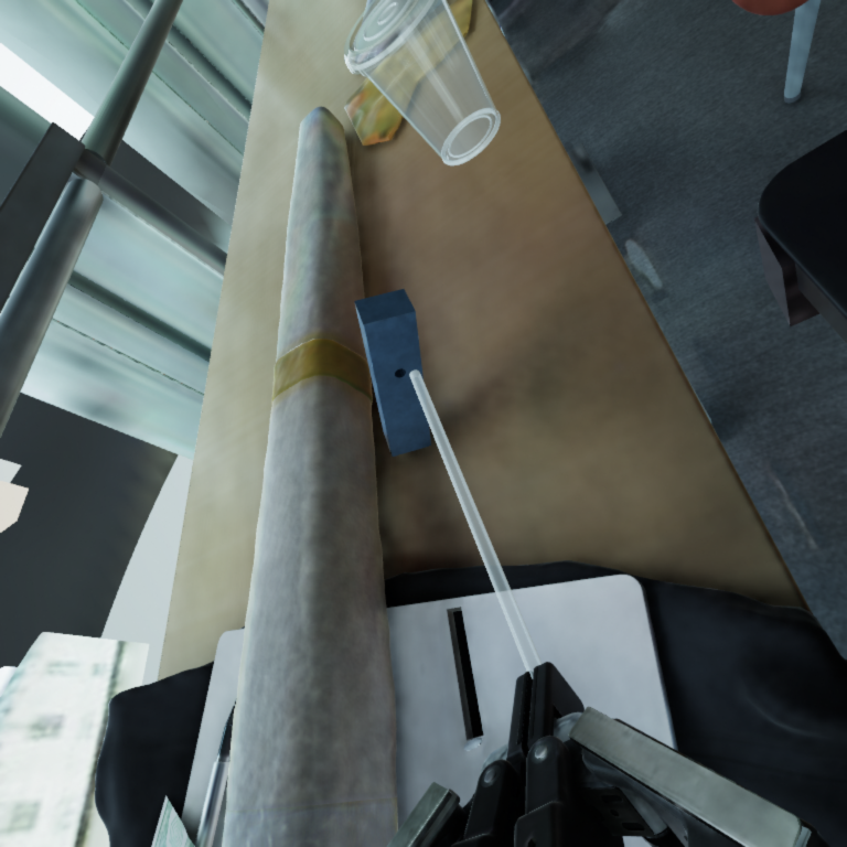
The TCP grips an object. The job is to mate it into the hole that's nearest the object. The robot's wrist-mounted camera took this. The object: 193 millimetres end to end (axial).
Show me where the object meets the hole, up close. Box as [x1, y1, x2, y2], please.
[360, 300, 480, 420]
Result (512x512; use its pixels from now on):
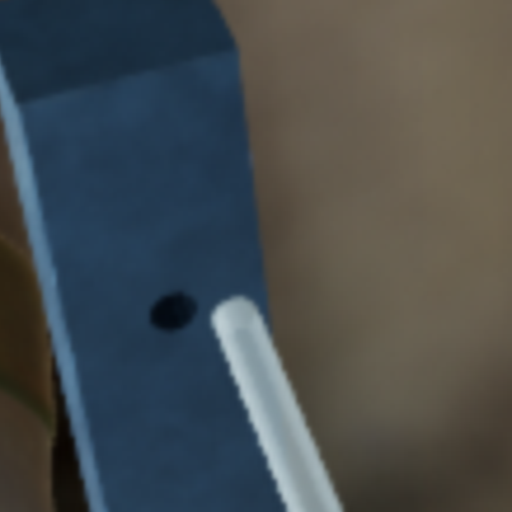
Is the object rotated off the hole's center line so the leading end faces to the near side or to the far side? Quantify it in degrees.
1° to the near side
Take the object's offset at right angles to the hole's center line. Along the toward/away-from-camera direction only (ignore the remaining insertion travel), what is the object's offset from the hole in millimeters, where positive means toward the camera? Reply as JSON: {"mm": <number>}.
{"mm": 3.6}
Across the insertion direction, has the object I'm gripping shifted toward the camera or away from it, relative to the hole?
It has shifted toward the camera.
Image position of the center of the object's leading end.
[235, 314]
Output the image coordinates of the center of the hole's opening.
[173, 312]
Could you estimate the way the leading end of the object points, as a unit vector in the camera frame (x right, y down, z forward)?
[-0.28, -0.71, 0.65]
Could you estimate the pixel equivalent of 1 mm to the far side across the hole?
5.5
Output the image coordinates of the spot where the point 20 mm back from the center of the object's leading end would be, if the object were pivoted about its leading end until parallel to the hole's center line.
[279, 416]
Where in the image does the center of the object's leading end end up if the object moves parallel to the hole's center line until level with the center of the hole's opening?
[216, 272]
